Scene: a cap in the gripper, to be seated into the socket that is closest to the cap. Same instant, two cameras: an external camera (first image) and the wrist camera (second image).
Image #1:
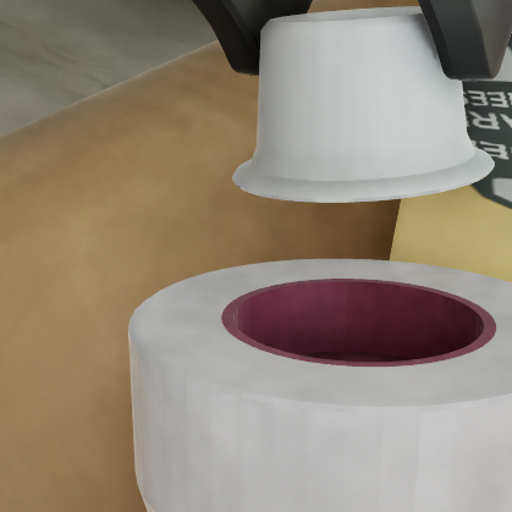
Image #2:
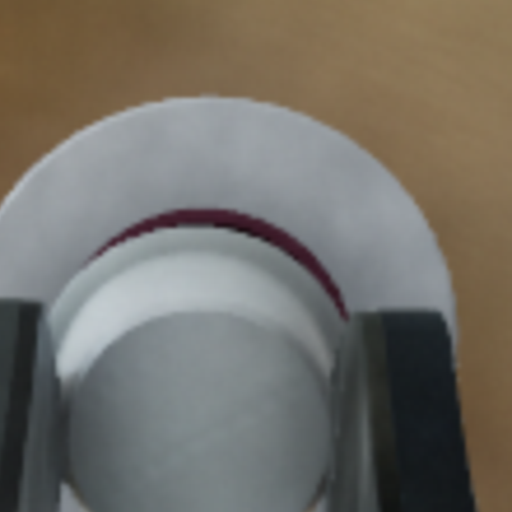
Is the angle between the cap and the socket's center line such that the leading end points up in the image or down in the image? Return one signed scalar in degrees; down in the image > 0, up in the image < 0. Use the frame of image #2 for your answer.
3
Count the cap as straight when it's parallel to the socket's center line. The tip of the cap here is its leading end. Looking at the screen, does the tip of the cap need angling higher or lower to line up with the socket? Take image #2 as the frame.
Higher
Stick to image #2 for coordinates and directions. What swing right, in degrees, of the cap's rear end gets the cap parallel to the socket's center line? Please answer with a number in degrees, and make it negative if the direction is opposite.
-4
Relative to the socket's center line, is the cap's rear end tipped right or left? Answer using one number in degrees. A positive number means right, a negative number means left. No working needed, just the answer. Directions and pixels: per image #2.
4
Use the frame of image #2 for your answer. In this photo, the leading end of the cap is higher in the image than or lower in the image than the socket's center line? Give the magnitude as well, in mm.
higher, 1.7 mm
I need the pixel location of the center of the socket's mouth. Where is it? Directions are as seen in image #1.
(357, 317)
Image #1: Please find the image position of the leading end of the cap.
(361, 172)
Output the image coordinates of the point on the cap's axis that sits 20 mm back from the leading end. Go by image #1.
(356, 31)
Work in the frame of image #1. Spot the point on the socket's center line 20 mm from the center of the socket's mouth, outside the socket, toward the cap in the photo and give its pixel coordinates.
(363, 192)
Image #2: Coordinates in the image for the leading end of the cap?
(193, 392)
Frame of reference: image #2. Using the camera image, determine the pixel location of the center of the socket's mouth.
(201, 361)
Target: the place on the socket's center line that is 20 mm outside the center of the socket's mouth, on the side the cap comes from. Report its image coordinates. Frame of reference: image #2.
(196, 398)
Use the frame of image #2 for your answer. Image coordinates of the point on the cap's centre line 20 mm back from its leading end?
(198, 435)
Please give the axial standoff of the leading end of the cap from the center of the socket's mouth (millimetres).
23.4 mm
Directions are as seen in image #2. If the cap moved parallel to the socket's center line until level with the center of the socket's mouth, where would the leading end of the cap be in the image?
(199, 350)
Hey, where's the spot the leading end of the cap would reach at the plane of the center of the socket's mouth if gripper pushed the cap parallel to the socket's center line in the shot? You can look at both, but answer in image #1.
(355, 320)
